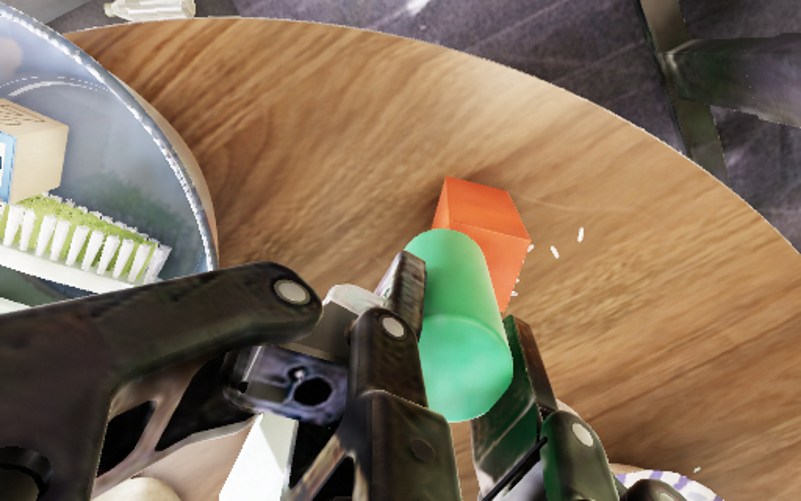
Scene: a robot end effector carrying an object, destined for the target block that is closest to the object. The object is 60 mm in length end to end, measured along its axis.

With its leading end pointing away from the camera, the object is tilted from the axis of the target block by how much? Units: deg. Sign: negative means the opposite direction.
1

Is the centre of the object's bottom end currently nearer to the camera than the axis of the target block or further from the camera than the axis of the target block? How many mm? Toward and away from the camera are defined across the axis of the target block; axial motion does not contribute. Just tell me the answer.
nearer, 3 mm

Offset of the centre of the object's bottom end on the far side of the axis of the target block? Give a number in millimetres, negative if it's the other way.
-3
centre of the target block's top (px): [478, 267]
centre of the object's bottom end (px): [442, 268]
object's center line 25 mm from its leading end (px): [443, 302]
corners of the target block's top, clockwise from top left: [448, 218], [532, 240], [505, 313], [426, 293]
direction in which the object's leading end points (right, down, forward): [0.07, -0.37, 0.93]
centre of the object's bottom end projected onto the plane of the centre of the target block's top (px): [442, 262]
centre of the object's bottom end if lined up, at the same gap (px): [479, 273]
